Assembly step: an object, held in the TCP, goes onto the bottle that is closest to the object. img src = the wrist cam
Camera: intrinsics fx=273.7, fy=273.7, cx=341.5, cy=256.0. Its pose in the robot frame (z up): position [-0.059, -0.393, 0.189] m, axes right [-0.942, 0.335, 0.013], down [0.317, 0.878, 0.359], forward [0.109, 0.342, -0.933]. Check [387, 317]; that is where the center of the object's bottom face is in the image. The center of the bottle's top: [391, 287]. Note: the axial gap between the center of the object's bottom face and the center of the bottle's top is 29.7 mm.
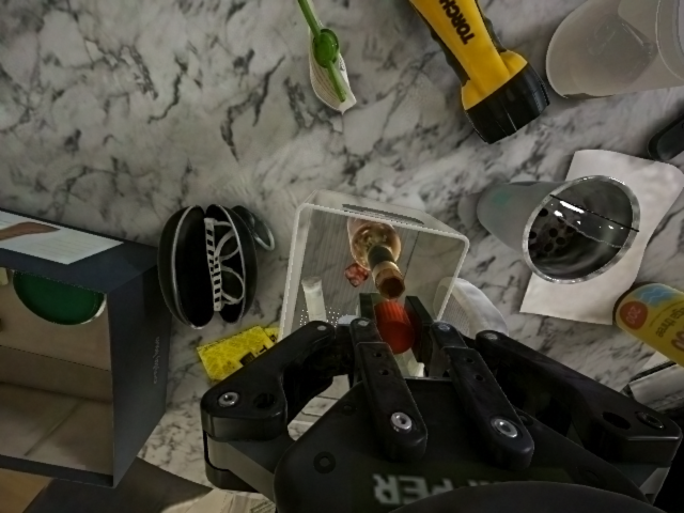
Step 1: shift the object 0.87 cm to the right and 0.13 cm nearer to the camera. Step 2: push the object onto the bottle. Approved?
Yes. It's already straight, so go ahead.
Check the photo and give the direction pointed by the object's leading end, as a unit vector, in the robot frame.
[-0.02, -0.01, -1.00]
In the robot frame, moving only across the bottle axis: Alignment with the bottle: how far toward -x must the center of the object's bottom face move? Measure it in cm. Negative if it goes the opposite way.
0.87
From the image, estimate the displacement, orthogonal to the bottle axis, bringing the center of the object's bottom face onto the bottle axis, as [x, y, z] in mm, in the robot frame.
[-8.7, -1.3, 0.0]
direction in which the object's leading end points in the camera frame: [0.00, -0.37, 0.93]
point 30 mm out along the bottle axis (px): [401, 311]
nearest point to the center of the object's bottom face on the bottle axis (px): [401, 311]
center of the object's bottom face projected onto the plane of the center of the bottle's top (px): [380, 293]
